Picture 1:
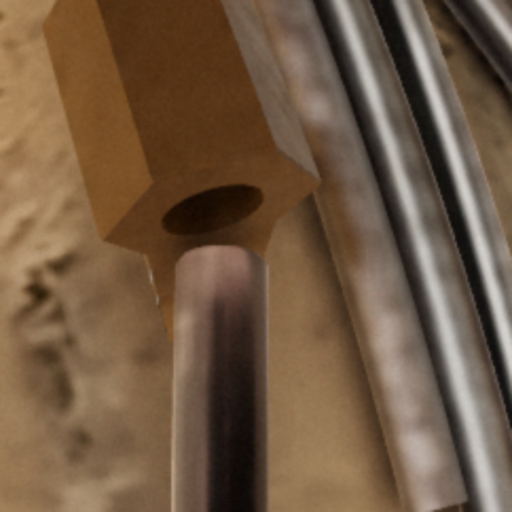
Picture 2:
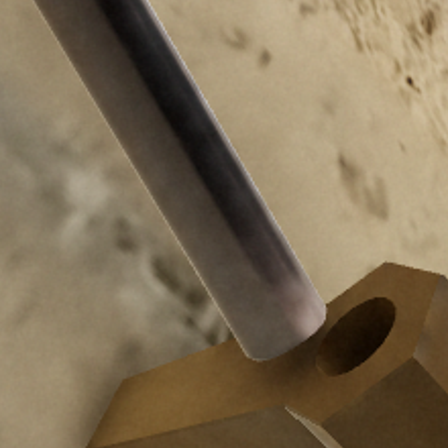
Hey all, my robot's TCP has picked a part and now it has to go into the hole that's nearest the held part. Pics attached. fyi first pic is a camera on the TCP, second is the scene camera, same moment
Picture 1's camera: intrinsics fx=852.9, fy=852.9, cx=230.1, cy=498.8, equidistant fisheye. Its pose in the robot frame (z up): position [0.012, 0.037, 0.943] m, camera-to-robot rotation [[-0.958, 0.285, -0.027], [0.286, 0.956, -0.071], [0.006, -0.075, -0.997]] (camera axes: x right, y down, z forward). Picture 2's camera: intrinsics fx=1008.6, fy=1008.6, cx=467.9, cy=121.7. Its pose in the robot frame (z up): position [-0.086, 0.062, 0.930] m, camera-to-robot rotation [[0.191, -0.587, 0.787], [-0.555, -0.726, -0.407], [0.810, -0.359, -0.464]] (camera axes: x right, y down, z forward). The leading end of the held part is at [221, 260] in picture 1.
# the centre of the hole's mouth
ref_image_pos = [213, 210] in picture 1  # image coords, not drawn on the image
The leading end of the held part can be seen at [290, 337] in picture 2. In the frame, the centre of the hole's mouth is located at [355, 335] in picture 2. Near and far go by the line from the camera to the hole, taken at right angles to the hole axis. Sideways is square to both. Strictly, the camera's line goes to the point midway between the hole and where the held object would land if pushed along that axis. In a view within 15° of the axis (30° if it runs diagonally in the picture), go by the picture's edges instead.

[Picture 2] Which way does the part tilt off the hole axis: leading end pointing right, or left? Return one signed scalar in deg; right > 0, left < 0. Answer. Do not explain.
-13

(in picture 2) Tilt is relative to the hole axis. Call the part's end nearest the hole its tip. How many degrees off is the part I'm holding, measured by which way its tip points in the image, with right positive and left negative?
-13°

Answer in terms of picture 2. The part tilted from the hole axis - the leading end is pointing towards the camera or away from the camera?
towards

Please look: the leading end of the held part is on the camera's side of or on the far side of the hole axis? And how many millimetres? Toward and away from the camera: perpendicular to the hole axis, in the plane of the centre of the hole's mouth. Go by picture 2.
7 mm to the far side

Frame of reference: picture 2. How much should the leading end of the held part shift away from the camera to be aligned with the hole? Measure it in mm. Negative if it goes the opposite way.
-7
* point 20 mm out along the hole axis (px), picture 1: [260, 358]
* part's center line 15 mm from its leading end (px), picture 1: [220, 368]
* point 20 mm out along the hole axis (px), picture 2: [260, 234]
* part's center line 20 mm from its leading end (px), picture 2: [216, 212]
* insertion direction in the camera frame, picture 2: [0.55, 0.73, 0.41]
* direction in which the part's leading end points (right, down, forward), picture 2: [0.46, 0.87, 0.17]
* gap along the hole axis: 3 mm
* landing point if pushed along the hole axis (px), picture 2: [305, 353]
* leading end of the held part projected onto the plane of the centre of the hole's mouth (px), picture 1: [214, 237]
